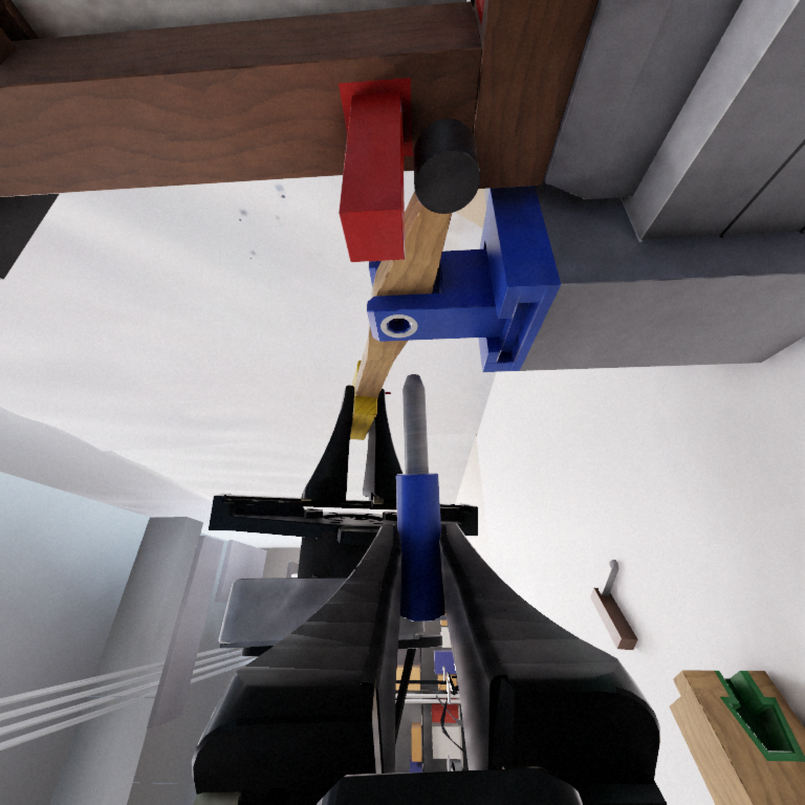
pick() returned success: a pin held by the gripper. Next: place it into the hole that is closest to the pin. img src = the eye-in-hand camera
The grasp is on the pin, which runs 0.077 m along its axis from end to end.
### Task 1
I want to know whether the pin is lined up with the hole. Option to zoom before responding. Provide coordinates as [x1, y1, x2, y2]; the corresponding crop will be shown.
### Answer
[310, 210, 530, 430]
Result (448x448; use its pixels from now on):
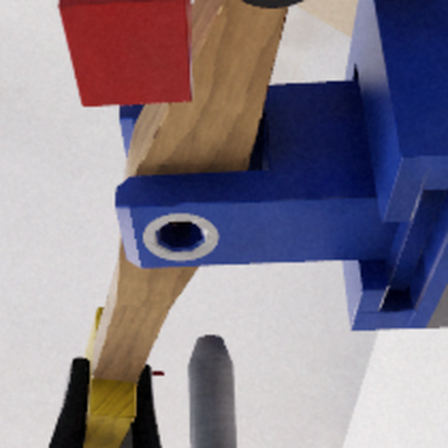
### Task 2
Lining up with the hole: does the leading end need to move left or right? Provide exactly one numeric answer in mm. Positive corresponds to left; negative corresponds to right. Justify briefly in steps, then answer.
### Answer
Leading end at [209, 337], hole at [180, 237]
Gap along the axis ≈ 26.5 mm
Pushed straight in, it lands at [205, 216]
Its miss has a component of 25.2 px right
Scale that way ≈ 5.15 px/mm
Offset = 25.2 / 5.15 = 4.9 mm
So: +4.9
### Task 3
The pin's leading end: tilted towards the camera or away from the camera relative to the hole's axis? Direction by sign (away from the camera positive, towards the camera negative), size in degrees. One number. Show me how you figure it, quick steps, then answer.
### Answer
If it were straight, the pin would be seen about 60° from end-on
It's seen about 76° from end-on
Its back end leans 76 - 60 = 16° away from the camera, so its leading end points towards the camera
So: -16
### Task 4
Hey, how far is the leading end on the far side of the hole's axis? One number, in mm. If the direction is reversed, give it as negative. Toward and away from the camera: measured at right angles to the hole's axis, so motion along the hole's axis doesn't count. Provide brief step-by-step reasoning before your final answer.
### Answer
Leading end at [209, 337], hole at [180, 237]
Gap along the axis ≈ 26.5 mm
Pushed straight in, it lands at [205, 216]
Its miss has a component of 21.1 px towards the camera
Scale that way ≈ 3.28 px/mm
Offset = 21.1 / 3.28 = 6.4 mm
So: -6.4
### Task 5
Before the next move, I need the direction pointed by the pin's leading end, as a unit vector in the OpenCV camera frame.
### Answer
[-0.03, -0.98, 0.17]
